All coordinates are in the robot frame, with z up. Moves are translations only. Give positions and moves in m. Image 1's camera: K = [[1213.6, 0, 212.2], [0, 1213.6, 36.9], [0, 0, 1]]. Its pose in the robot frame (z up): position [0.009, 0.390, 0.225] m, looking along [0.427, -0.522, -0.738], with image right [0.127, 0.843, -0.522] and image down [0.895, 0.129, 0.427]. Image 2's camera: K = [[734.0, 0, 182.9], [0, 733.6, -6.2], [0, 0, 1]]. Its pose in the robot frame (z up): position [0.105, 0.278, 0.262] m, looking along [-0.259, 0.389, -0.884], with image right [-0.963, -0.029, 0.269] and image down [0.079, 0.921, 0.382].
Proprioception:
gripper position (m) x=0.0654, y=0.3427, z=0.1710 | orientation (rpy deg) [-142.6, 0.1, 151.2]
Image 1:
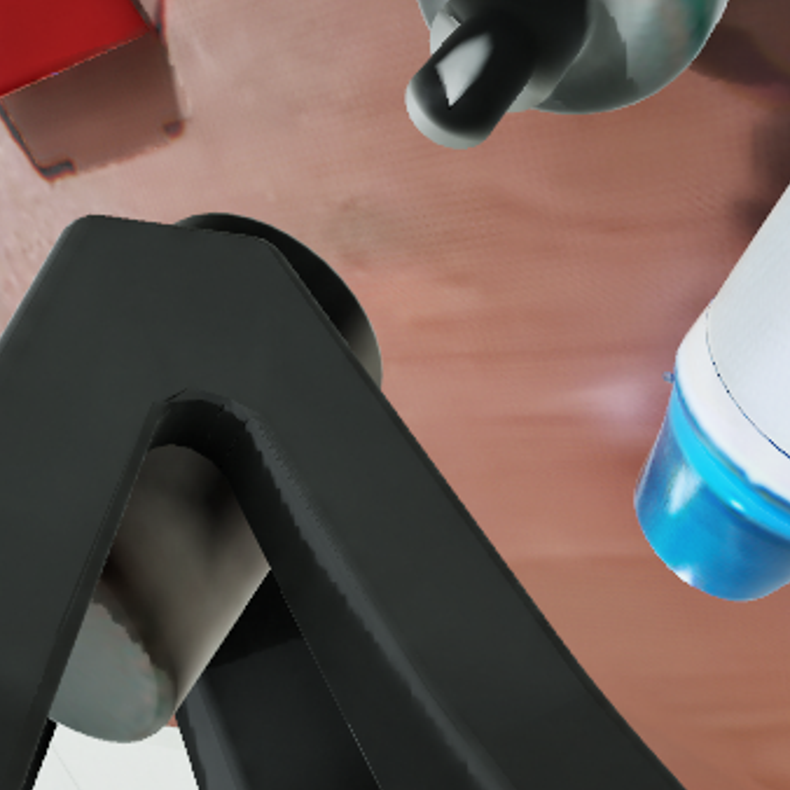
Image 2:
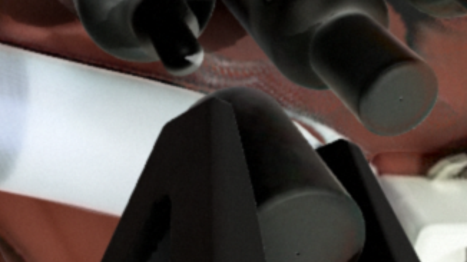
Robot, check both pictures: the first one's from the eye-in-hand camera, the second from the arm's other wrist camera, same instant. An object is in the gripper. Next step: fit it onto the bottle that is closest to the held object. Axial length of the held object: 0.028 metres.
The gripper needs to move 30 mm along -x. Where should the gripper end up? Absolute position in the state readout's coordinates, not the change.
x=0.0354, y=0.3427, z=0.1710
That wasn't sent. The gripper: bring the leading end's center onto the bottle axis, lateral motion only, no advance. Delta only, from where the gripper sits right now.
x=-0.0015, y=0.0019, z=0.0000
